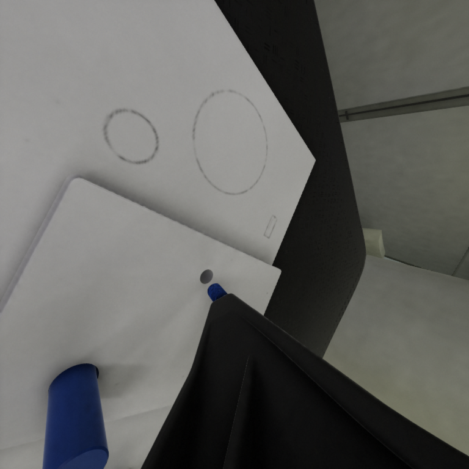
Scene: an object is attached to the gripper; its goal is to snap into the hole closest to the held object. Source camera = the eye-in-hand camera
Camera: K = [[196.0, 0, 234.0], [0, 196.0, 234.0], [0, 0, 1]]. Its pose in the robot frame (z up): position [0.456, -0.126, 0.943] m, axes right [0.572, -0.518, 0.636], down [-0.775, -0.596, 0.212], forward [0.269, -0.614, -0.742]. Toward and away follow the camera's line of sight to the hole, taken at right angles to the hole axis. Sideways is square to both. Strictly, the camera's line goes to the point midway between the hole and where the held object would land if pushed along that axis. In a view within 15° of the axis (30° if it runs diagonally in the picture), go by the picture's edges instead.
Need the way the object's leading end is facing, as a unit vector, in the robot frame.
[0.13, -0.26, -0.96]
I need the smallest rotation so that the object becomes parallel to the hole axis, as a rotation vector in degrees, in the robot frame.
[15, 7, 0]
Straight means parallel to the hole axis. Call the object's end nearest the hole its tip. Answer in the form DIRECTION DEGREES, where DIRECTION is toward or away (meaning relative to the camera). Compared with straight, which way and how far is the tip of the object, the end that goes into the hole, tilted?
away 15.5
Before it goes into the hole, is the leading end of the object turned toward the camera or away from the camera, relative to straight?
away
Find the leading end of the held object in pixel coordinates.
(214,289)
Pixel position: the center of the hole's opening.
(206,276)
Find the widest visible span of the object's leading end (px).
15
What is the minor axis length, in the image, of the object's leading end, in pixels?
13
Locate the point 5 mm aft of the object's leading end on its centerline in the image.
(217,293)
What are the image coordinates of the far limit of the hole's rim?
(211,280)
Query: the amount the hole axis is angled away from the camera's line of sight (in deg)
40.4
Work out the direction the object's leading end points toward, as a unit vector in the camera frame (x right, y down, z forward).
[-0.40, -0.14, 0.91]
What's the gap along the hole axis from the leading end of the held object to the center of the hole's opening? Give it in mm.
11.6 mm
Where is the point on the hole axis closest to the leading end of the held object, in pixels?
(217,284)
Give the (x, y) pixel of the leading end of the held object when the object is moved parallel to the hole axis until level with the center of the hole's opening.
(203,281)
